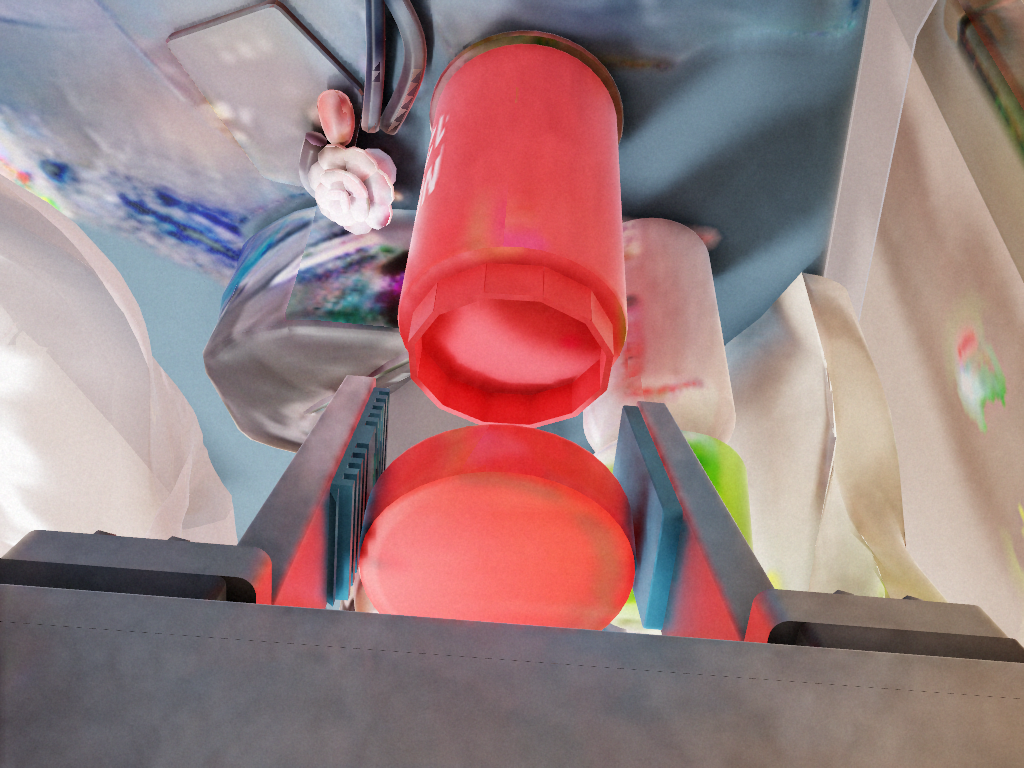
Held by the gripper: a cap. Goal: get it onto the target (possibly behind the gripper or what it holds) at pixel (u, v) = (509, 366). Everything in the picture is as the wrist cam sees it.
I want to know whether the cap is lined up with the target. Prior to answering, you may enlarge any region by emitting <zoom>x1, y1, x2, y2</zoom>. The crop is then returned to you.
<zoom>220, 220, 670, 670</zoom>
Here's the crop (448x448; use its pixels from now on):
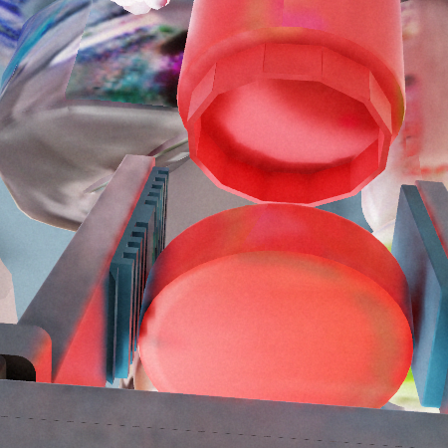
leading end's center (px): [277, 304]
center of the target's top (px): [288, 146]
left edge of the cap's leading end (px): [145, 297]
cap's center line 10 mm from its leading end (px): [275, 346]
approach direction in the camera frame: [0.05, -0.77, 0.64]
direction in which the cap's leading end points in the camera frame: [0.02, -0.58, 0.82]
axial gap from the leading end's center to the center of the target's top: 33.3 mm
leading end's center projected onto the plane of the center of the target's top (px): [287, 162]
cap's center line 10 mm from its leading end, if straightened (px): [274, 355]
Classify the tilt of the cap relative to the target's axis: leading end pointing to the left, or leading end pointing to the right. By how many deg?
left, 1°
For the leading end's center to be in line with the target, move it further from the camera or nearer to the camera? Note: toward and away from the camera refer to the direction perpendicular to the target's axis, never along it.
nearer
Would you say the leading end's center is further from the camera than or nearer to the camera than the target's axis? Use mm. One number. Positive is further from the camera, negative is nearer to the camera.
5.0
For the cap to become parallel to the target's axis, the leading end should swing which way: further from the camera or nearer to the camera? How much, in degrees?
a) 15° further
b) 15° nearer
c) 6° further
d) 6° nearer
b
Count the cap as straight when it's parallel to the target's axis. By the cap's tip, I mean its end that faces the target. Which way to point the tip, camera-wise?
Toward the camera.
